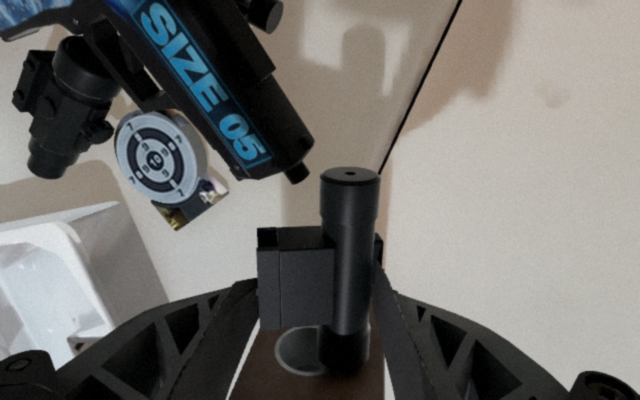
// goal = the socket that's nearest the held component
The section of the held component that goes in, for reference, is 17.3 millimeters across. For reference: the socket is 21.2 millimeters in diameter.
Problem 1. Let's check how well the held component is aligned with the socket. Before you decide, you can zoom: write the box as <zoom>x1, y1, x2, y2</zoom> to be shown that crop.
<zoom>200, 140, 460, 400</zoom>
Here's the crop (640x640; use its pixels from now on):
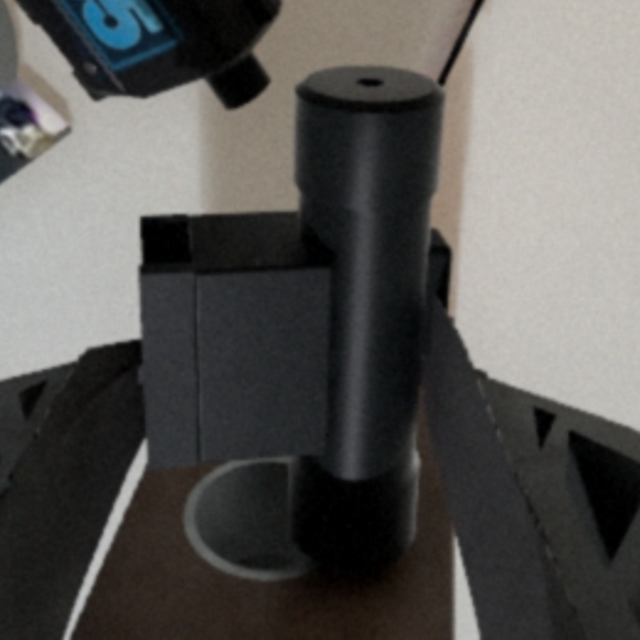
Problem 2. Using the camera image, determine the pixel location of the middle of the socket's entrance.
(269, 512)
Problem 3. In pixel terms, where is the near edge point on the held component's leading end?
(352, 577)
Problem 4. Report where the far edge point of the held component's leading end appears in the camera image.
(350, 486)
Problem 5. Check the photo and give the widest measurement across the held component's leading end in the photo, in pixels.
126
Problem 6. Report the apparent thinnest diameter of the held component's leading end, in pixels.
90
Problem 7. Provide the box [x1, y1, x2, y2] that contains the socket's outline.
[194, 461, 343, 570]
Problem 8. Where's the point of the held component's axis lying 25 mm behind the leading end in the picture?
(357, 373)
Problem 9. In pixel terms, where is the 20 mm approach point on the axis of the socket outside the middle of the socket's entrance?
(270, 396)
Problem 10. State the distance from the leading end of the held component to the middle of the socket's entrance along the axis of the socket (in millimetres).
1
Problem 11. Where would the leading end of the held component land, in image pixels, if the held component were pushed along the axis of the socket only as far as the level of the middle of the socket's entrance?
(350, 537)
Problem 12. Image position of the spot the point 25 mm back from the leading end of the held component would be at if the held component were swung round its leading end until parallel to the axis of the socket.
(358, 377)
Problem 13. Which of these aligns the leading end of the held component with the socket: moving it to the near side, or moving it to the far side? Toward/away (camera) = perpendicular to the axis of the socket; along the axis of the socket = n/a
Far side
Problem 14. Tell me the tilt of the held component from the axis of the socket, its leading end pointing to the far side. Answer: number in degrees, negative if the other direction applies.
-2
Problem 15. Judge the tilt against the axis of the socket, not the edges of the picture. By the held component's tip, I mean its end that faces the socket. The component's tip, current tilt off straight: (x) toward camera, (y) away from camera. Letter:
x
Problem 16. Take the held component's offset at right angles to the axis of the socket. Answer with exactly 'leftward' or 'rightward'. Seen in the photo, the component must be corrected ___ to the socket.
leftward
